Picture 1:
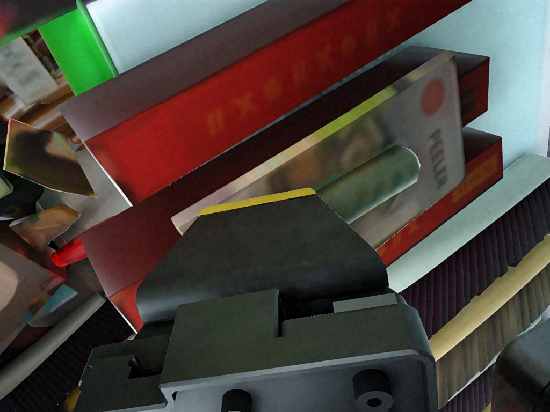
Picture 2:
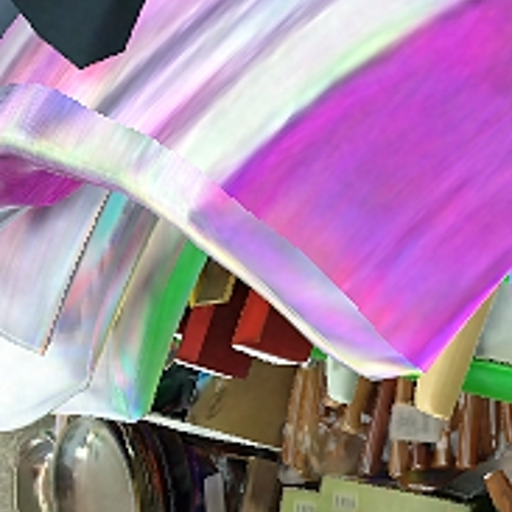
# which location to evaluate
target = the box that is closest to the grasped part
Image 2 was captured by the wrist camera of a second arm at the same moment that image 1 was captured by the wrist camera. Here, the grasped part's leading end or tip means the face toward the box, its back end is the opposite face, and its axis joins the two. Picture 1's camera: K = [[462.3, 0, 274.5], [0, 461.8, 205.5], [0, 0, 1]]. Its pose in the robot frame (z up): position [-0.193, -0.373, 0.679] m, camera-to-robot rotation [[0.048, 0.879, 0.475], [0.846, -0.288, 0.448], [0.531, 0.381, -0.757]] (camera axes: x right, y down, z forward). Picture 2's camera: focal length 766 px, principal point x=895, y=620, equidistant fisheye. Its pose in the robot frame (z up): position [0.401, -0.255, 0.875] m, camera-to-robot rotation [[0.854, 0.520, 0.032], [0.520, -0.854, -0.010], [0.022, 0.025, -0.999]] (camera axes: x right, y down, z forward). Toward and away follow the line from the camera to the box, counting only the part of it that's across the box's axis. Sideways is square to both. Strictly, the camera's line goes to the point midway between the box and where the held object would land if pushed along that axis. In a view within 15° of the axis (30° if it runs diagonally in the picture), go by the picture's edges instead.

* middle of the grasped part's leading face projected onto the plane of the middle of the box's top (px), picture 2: x=236, y=219
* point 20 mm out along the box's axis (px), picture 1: x=366, y=202
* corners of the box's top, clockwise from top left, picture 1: x=108, y=298, x=489, y=55, x=490, y=109, x=145, y=347
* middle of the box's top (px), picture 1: x=336, y=185
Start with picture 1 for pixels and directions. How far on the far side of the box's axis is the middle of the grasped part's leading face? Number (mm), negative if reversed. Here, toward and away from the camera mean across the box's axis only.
-2.3
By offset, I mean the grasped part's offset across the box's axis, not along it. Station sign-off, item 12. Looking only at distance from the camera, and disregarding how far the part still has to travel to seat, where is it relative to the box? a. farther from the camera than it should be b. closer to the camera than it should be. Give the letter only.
b
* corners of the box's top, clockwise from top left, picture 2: x=290, y=90, x=316, y=87, x=196, y=364, x=174, y=360
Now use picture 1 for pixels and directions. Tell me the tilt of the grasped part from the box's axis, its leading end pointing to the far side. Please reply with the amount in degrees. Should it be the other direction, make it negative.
1
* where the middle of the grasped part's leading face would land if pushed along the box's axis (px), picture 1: x=332, y=183
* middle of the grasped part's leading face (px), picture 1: x=344, y=189
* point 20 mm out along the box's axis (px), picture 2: x=220, y=207
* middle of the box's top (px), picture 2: x=238, y=218
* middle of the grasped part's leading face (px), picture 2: x=229, y=215
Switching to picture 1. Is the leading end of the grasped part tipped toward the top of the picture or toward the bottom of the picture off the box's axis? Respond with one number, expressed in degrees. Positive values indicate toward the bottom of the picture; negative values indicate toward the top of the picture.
0
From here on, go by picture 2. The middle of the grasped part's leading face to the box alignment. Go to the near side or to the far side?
near side
